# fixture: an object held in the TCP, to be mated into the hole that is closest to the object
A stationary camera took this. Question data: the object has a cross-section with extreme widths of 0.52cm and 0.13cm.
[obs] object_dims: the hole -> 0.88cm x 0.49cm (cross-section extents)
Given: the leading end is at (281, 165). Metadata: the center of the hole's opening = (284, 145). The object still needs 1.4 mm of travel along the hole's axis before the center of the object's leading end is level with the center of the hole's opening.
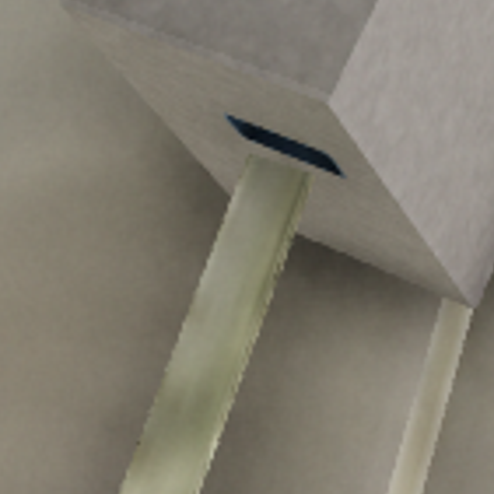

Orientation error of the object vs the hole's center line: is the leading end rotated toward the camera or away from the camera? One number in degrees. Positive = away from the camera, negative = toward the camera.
-1

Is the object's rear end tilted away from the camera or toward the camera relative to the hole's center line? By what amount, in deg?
1 deg away

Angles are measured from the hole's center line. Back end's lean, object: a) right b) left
a

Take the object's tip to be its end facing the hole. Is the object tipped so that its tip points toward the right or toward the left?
Its tip points toward the left.
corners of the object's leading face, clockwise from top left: (247, 152), (312, 173), (316, 178), (252, 157)
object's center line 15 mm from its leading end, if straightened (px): (194, 347)
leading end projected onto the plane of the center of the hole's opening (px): (290, 148)
